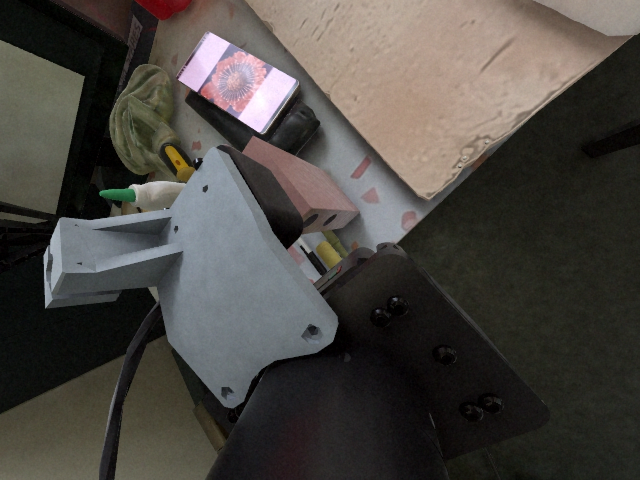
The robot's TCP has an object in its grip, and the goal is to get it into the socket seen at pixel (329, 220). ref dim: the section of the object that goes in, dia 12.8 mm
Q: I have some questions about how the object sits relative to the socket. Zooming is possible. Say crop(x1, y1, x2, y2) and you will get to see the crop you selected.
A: crop(270, 200, 370, 300)
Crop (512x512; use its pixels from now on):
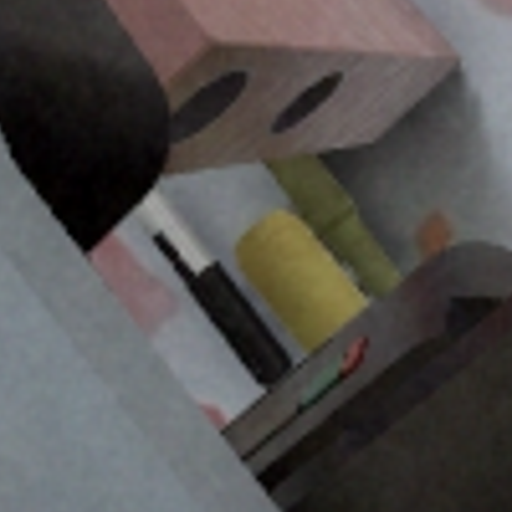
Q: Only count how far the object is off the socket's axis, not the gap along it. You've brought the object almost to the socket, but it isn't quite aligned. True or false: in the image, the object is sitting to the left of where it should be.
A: True
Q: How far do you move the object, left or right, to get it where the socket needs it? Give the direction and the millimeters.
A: 19 mm right
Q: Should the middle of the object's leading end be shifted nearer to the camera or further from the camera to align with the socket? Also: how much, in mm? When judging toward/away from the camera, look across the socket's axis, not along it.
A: Can't tell exactly from this view: probably between 11 mm nearer and 3 mm further. I'd look again from closer, or from another side.
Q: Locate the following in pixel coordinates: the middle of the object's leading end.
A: (257, 229)
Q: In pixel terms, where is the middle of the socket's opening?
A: (306, 103)
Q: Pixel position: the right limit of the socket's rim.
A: (342, 74)
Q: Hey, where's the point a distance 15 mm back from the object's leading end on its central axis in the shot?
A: (316, 302)
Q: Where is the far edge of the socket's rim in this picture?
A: (311, 113)
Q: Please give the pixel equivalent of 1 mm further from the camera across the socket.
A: 1.6
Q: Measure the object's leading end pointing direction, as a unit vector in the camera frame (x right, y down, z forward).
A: [-0.62, -0.76, 0.21]
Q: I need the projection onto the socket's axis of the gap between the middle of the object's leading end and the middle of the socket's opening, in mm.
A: 10 mm
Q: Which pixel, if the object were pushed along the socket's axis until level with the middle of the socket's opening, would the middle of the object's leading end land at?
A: (220, 182)
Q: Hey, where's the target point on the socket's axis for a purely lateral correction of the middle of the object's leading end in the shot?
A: (346, 151)
